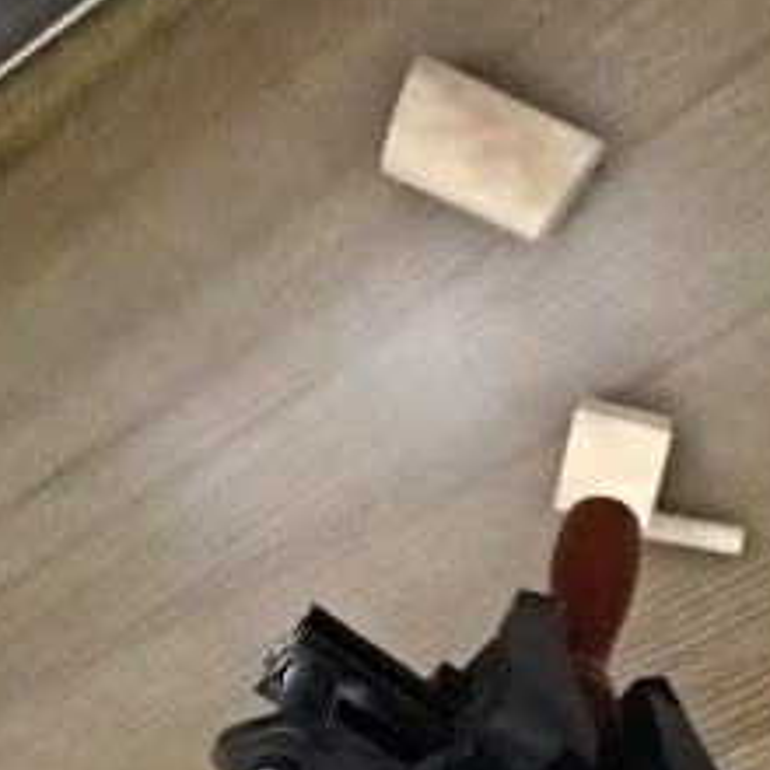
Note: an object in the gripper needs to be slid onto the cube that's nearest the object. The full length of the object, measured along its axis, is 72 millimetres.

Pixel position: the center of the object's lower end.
(602, 527)
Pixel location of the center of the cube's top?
(611, 471)
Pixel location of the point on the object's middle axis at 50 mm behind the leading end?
(577, 669)
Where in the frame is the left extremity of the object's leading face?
(562, 526)
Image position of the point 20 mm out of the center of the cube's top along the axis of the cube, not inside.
(608, 487)
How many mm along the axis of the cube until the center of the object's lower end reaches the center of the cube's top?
Hard to tell when looking along the axis: roughly 63 to 95 mm. A side view would settle it.
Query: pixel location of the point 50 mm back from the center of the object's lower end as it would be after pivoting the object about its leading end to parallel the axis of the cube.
(587, 605)
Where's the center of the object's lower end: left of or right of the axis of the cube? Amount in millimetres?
Right, 1.0 mm
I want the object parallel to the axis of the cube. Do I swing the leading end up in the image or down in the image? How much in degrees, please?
Down, 15 deg
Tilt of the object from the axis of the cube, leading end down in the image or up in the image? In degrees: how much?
Up, 15 deg
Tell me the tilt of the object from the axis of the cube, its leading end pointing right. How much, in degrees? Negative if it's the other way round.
2
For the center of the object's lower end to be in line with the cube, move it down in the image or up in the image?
Down
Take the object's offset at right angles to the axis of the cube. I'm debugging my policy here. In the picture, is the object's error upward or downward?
Upward
